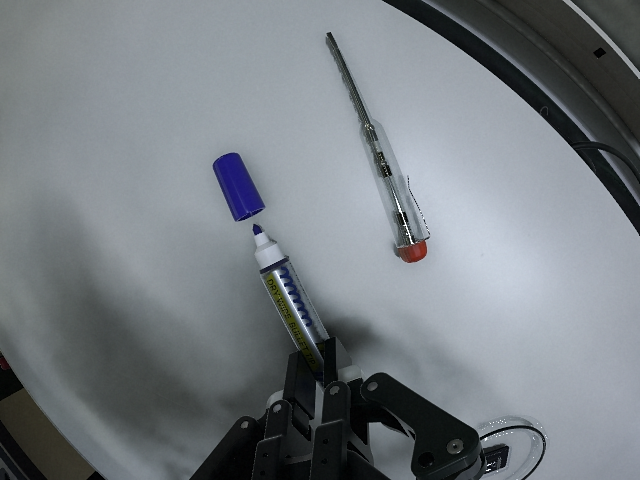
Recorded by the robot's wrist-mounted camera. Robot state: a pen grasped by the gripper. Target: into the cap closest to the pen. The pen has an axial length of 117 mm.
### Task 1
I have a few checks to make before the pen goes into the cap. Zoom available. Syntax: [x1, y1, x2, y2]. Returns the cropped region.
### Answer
[200, 190, 300, 290]
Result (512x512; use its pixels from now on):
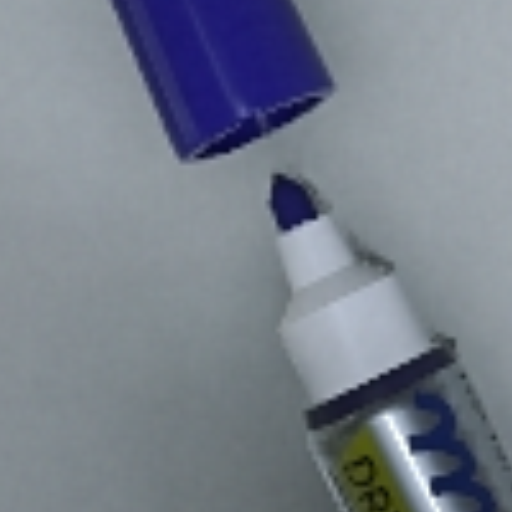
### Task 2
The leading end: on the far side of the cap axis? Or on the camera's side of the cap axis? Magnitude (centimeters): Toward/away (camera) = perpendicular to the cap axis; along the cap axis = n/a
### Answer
Hard to tell from this view: somewhere between 0.1 cm to the camera's side and 1.6 cm to the far side. I'd look again from closer, or from another side.
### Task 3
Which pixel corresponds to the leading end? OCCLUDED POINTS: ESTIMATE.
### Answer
[274, 170]
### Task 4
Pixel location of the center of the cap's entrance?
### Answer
[259, 127]
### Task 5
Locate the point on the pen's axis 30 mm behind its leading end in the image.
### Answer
[393, 416]
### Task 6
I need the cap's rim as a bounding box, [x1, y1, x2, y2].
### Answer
[195, 95, 323, 158]
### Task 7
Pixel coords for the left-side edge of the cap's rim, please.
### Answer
[196, 158]
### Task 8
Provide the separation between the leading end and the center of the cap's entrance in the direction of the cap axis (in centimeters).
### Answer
0.5 cm
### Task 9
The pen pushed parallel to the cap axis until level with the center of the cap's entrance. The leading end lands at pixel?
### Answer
[256, 131]
